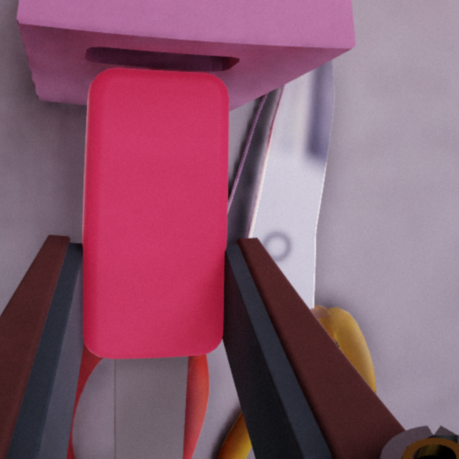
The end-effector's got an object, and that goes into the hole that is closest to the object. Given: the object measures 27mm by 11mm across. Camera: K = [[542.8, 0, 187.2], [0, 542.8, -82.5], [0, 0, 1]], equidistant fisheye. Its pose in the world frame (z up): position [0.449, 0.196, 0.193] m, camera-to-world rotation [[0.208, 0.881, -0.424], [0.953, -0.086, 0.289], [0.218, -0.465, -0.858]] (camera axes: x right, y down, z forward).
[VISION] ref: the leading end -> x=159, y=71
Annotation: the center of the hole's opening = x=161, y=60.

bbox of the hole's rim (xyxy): [84, 45, 244, 72]
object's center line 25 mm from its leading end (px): x=155, y=197
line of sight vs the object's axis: 83.9°
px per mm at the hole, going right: 5.2
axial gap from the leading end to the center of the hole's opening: 1.8 mm
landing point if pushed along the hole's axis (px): x=159, y=63
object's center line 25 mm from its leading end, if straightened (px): x=155, y=198

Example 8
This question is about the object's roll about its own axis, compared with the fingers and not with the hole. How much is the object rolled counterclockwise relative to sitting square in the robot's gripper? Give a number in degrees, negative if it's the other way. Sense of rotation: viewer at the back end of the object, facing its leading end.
-8.7

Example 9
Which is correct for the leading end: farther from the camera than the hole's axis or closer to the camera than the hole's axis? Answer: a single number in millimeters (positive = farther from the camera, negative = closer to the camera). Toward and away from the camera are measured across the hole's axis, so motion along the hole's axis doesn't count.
2.3

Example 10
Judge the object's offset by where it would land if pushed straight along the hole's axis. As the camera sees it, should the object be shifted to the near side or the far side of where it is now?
the near side

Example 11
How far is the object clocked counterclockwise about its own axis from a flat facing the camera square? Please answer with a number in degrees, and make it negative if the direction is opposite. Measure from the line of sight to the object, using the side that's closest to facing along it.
-10.5

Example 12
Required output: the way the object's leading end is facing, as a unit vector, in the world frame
[-0.97, 0.21, 0.11]

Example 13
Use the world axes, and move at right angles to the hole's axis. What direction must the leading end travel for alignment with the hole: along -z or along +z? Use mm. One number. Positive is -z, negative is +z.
-2.3

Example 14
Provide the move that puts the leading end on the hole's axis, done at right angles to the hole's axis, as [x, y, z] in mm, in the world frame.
[0.0, 0.0, 2.3]

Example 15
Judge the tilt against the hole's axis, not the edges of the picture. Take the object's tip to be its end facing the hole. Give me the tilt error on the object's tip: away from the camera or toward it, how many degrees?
Toward the camera, 6.2°

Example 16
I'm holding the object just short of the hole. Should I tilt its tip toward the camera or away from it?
Away from the camera.
